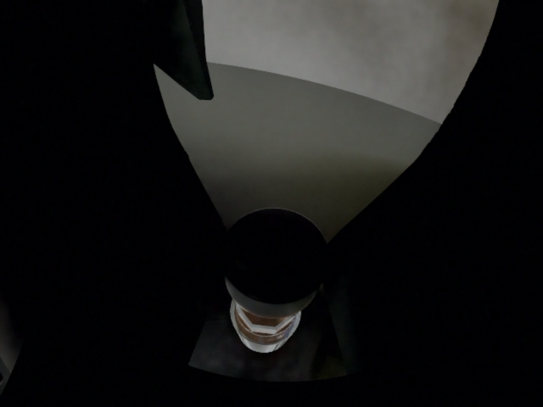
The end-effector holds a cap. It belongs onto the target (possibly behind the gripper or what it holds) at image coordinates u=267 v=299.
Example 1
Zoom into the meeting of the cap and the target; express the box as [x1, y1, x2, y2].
[210, 220, 360, 370]
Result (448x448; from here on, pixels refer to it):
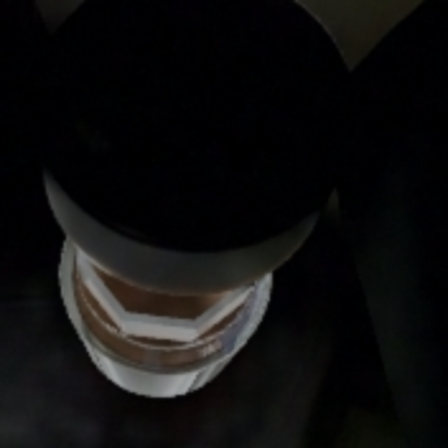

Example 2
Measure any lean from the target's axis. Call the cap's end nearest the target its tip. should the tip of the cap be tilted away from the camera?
yes

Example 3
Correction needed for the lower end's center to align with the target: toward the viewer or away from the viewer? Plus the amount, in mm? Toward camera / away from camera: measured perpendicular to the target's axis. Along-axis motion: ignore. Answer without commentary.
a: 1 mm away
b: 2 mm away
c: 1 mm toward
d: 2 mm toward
d

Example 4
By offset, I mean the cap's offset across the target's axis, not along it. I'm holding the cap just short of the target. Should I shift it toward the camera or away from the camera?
I should shift it toward the camera.
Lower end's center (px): (186,160)
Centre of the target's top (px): (170,239)
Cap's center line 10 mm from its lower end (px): (191,126)
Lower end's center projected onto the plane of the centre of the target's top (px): (175,227)
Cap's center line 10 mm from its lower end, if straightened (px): (191,131)
